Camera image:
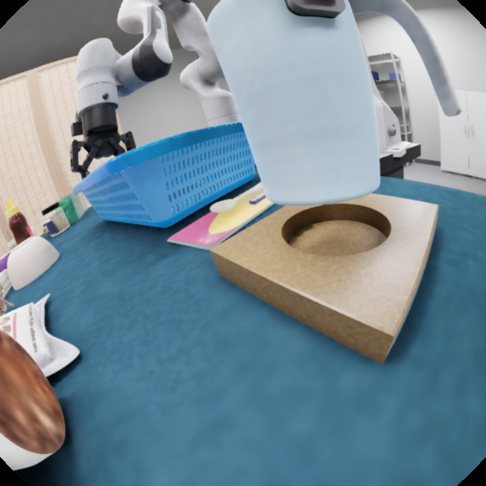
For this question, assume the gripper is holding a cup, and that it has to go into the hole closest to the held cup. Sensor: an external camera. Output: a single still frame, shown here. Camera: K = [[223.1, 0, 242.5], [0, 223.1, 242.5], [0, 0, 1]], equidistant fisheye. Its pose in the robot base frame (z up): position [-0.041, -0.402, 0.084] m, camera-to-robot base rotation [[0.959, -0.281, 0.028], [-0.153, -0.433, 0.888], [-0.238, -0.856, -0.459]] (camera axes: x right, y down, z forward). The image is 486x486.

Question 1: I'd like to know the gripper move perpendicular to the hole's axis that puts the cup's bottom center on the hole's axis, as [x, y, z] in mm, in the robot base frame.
[9.7, 5.8, 0.0]
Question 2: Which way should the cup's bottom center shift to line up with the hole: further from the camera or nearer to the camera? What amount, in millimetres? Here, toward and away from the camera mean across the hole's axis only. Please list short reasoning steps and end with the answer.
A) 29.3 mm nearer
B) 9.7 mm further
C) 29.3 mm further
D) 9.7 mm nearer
Bottom at (323, 190), hole at (336, 224)
Gap along the axis ≈ 26.0 mm
Pushed straight in, it lands at (327, 232)
Its miss has a component of 7.3 px nearer to the camera
Scale that way ≈ 0.75 px/mm
Offset = 7.3 / 0.75 = 9.7 mm
Final answer: B
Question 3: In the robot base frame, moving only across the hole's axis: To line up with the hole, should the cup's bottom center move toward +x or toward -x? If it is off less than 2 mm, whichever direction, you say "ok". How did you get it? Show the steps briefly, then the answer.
Move to the right ≈ 5.9 mm, along [0.88, -0.47, 0.00]
Move further from the camera ≈ 9.7 mm, along [0.47, 0.88, 0.00]
x: 5.9 × 0.88 + 9.7 × 0.47 = 9.8 mm
Final answer: +x
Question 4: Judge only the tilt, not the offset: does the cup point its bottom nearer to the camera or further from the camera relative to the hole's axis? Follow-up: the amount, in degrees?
6° nearer
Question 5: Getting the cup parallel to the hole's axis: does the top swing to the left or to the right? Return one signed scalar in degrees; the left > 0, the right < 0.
-2
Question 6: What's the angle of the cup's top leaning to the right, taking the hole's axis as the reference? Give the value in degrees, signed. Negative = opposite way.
-2
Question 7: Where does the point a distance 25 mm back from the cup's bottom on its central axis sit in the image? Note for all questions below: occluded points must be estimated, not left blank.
(315, 144)
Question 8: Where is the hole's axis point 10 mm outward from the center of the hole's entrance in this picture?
(335, 209)
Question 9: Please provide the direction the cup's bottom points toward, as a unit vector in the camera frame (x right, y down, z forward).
[0.23, 0.90, 0.37]
